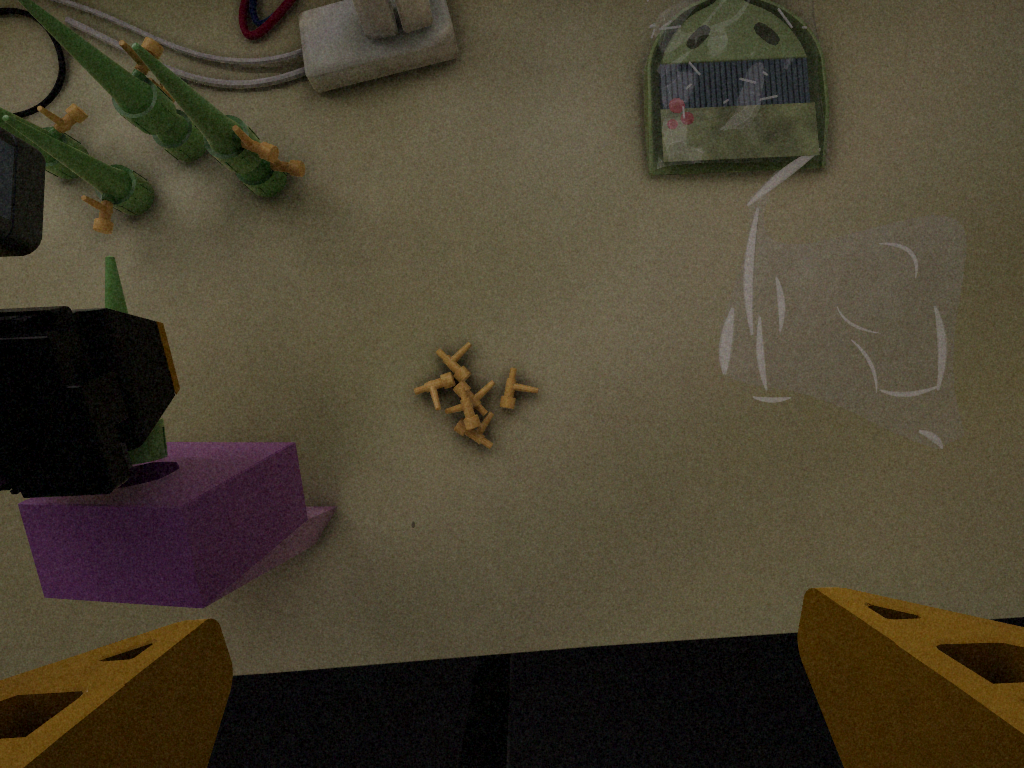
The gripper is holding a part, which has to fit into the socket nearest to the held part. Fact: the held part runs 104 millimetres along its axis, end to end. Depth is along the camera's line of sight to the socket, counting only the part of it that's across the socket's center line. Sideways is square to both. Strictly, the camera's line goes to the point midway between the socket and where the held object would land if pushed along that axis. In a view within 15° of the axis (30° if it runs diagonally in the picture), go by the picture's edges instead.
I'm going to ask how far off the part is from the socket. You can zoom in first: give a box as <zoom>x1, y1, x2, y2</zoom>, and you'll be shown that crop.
<zoom>0, 210, 360, 570</zoom>
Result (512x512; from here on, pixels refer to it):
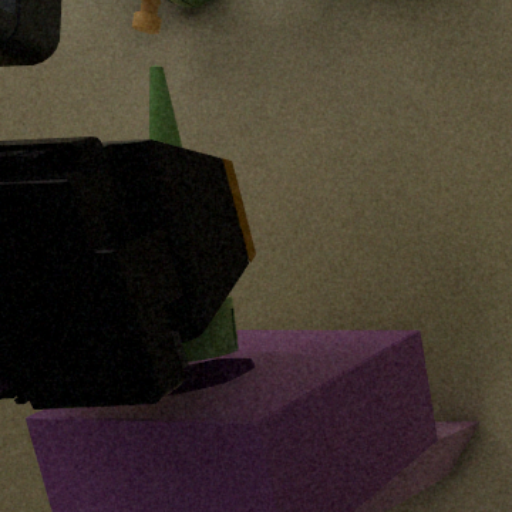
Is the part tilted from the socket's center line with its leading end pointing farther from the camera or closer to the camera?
Closer
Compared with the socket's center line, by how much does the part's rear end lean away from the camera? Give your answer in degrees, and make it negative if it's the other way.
6
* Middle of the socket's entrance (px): (198, 375)
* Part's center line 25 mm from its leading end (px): (182, 287)
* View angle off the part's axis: 82 degrees
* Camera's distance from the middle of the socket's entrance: 34.6 cm
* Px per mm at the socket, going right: 3.3
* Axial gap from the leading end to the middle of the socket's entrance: 0.9 cm
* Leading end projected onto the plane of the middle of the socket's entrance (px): (195, 378)
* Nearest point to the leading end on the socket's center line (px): (193, 353)
